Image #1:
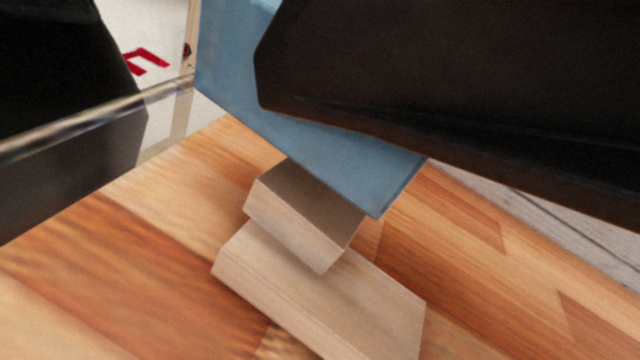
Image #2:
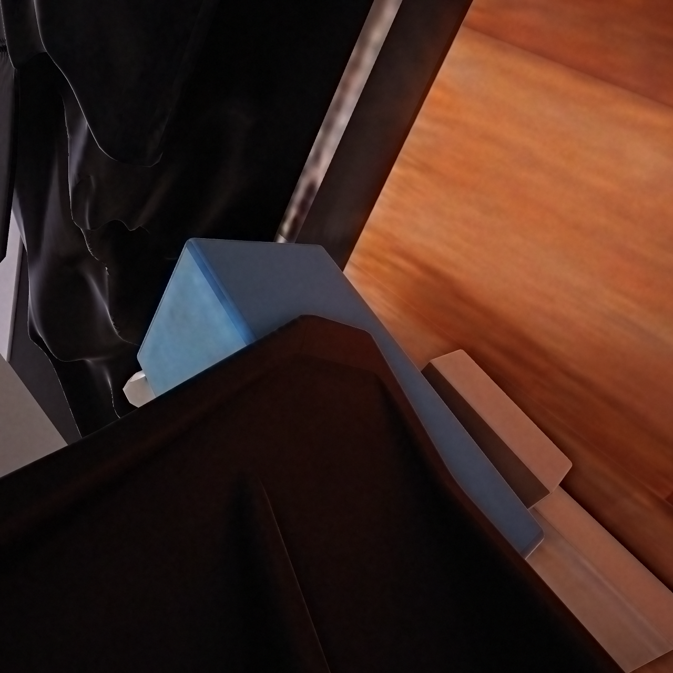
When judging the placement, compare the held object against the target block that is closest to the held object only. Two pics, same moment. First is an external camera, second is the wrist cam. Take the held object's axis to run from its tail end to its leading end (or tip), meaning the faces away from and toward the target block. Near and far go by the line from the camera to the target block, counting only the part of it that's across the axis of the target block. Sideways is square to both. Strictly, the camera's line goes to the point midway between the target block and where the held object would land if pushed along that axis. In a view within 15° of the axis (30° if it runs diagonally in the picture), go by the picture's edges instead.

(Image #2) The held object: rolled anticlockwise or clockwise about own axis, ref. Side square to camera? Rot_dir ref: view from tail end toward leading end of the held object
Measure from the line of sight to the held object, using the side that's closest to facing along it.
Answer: anticlockwise
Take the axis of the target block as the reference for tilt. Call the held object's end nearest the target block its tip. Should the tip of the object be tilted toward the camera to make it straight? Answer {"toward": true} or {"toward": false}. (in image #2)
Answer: {"toward": false}
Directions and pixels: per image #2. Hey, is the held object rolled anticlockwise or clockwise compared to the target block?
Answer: clockwise
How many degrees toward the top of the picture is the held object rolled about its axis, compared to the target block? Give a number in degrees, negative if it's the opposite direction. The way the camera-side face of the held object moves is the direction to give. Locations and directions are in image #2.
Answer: -2
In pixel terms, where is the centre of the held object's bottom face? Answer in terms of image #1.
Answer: x=306, y=133
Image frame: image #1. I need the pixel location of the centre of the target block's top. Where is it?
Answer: x=324, y=187
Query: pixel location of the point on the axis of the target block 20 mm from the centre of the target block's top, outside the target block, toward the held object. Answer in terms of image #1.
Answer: x=359, y=135
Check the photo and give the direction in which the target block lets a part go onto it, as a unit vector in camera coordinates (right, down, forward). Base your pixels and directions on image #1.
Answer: [-0.42, 0.66, 0.63]
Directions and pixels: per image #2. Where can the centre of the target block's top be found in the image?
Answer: x=435, y=469
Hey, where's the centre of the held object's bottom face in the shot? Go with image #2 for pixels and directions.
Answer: x=372, y=414
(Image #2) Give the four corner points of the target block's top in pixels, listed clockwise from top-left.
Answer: x=429, y=357, x=556, y=494, x=441, y=575, x=346, y=450
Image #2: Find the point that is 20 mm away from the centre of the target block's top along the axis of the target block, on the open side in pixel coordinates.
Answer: x=375, y=513
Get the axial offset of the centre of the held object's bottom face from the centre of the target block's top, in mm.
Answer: 8.7 mm
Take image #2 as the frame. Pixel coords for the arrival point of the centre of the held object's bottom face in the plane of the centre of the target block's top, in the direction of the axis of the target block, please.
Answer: x=397, y=402
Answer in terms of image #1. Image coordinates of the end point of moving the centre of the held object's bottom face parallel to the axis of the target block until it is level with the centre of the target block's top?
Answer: x=295, y=155
